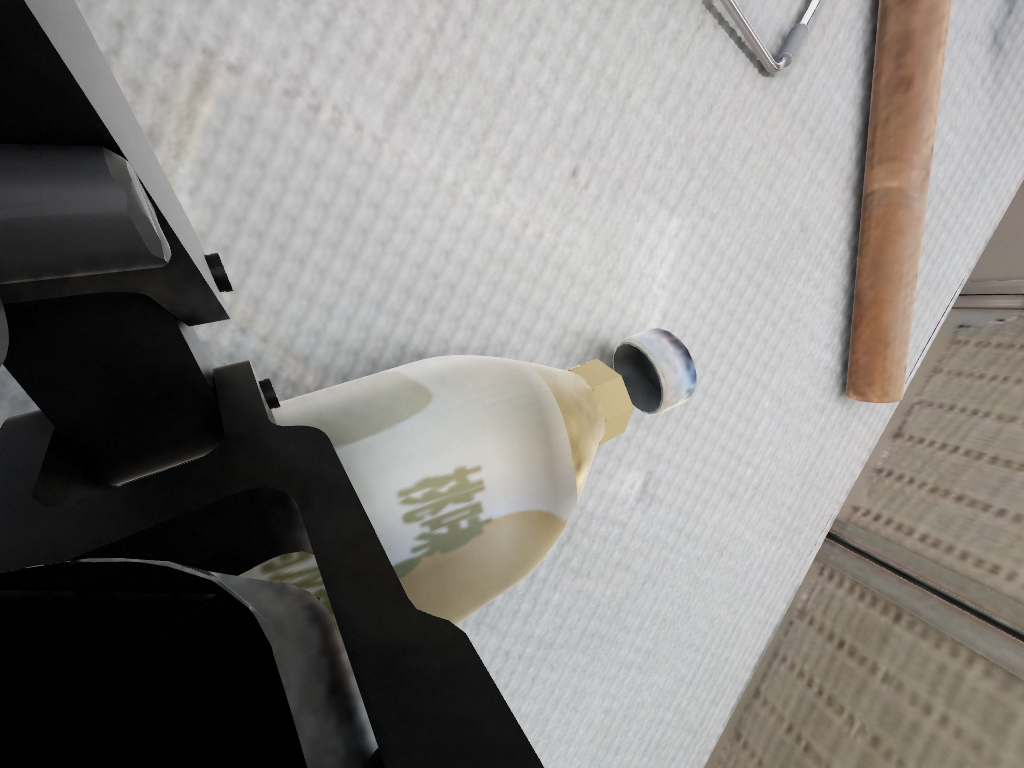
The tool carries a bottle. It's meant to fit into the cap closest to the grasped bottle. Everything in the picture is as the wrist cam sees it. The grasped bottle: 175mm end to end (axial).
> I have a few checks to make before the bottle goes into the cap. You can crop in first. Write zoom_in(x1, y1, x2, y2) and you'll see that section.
zoom_in(270, 70, 840, 640)
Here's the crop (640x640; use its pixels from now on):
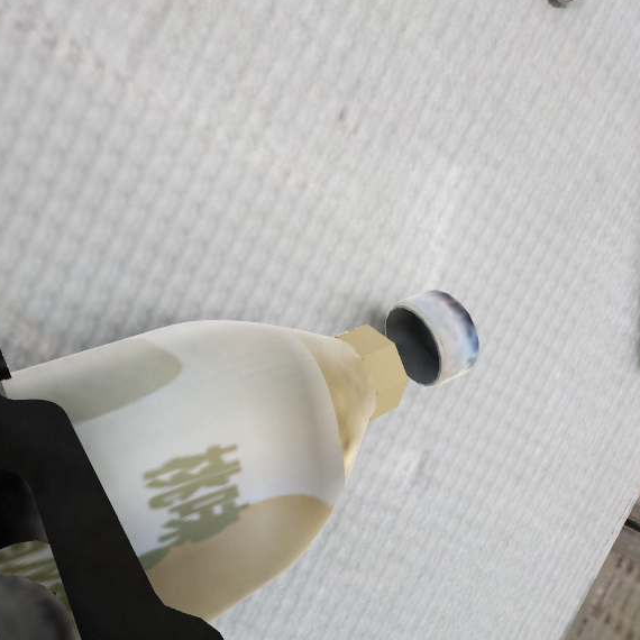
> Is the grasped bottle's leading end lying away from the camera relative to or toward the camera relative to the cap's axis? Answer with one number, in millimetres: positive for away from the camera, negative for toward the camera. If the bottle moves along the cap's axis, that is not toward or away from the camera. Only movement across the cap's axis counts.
-16
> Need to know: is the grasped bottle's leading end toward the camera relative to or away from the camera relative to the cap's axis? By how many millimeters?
Toward, 16 mm
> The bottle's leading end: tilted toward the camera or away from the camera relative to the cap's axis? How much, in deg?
Away, 15 degrees
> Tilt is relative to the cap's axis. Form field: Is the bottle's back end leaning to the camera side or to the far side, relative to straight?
The back end leans 15° to the camera side.
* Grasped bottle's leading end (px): x=371, y=367
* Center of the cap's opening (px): x=410, y=346
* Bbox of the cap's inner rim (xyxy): [385, 307, 439, 384]
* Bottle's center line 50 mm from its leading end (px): x=241, y=426
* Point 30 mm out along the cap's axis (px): x=343, y=375
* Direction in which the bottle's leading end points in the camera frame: [0.83, -0.31, 0.45]
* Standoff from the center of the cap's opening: 26 mm
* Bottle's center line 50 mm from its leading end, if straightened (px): x=232, y=427
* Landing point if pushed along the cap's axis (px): x=434, y=340
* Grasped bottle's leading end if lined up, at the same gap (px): x=353, y=371
